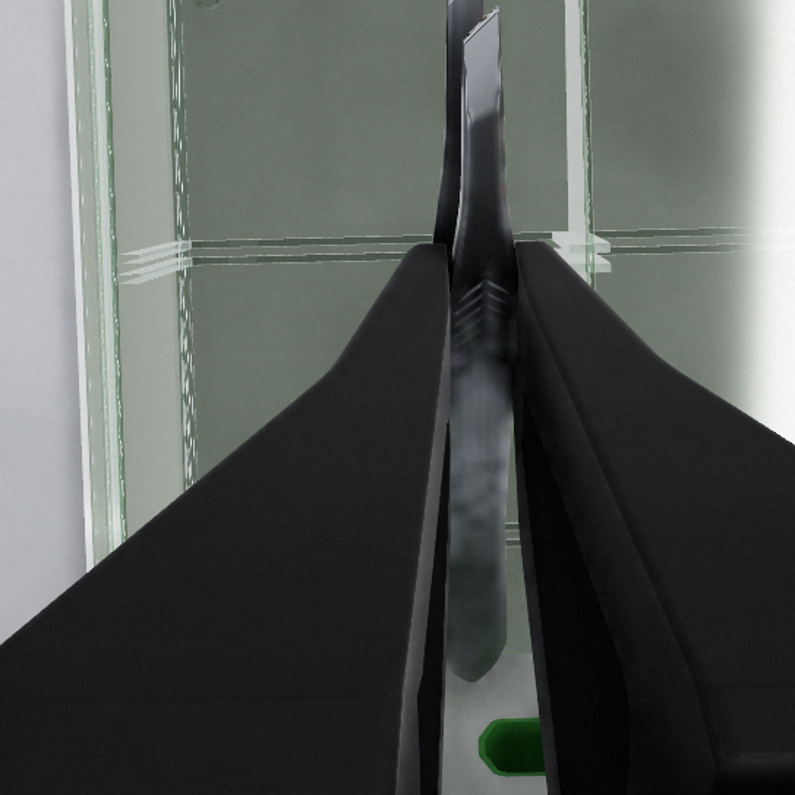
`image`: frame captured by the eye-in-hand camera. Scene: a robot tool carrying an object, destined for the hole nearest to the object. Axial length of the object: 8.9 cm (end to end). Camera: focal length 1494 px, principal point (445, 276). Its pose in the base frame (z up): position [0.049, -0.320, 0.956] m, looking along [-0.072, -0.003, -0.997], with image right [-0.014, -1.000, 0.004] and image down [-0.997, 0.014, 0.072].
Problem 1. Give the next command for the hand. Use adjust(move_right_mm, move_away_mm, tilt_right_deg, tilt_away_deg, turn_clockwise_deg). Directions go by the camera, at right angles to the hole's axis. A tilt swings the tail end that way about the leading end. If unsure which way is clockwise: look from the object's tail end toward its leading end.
adjust(6.9, -5.2, 0, 5, 0)

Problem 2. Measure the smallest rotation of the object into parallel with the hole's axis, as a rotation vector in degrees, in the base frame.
[0, 5, 0]

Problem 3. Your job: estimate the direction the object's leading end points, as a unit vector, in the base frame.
[-0.80, 0.00, -0.60]

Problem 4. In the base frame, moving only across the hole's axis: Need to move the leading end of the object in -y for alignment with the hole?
Yes

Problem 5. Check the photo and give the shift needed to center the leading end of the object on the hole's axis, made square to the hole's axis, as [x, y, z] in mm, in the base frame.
[-3.0, -6.6, 4.7]

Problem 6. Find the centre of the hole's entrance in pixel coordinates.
(531, 746)

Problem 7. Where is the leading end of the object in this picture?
(471, 676)

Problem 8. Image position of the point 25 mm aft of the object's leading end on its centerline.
(471, 535)

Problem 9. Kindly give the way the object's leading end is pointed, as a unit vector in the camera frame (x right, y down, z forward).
[0.01, 0.76, 0.65]

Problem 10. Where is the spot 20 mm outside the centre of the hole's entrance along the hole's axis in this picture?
(535, 628)

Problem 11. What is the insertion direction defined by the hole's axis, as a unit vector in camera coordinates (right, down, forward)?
[0.01, 0.81, 0.59]

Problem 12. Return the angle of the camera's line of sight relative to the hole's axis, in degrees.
36°

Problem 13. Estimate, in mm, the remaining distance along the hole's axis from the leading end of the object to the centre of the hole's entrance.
5.5 mm

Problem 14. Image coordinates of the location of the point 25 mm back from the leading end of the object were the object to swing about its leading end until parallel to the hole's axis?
(472, 520)

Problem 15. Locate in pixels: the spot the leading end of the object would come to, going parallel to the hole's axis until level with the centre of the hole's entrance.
(471, 706)

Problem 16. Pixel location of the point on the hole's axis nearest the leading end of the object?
(532, 715)
